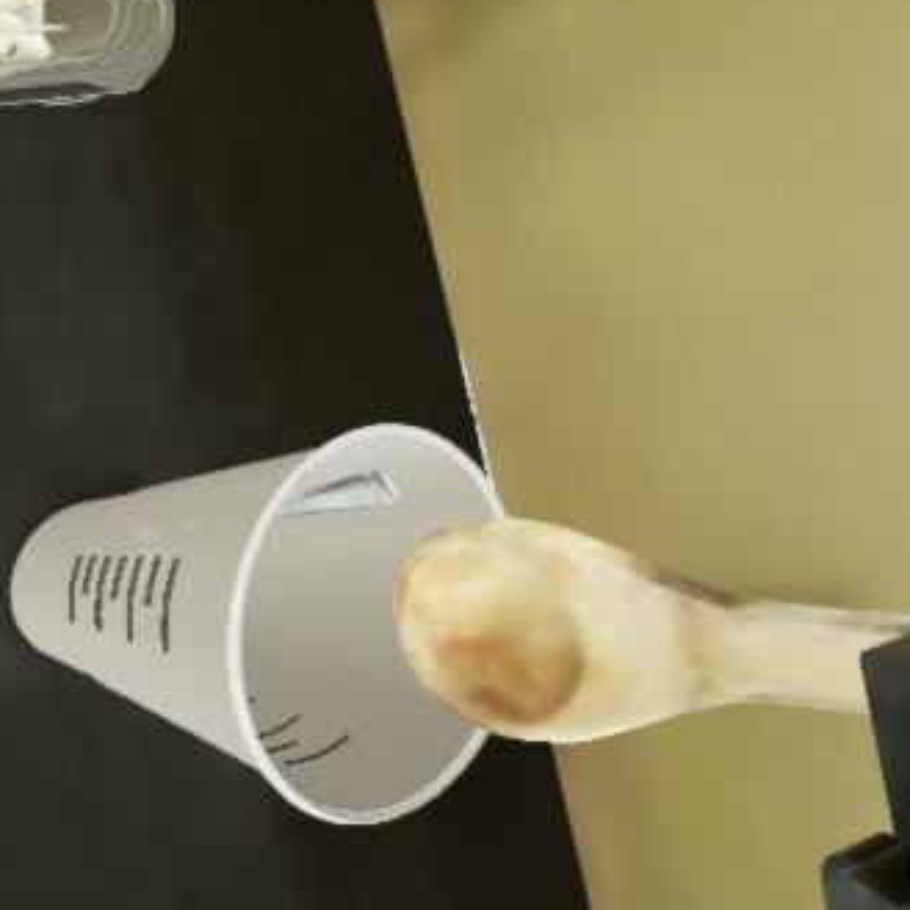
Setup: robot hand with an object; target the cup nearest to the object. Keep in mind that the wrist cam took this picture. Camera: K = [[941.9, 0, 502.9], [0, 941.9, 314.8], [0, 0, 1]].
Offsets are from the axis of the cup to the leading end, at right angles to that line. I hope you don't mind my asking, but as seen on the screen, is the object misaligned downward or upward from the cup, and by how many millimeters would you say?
Downward, 1.2 mm
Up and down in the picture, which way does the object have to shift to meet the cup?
Up
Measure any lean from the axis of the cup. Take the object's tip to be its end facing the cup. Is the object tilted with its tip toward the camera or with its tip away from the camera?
It's tilted 9° with its tip away from the camera.
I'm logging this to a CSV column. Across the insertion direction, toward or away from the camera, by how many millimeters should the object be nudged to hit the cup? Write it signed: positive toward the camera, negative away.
-7.6
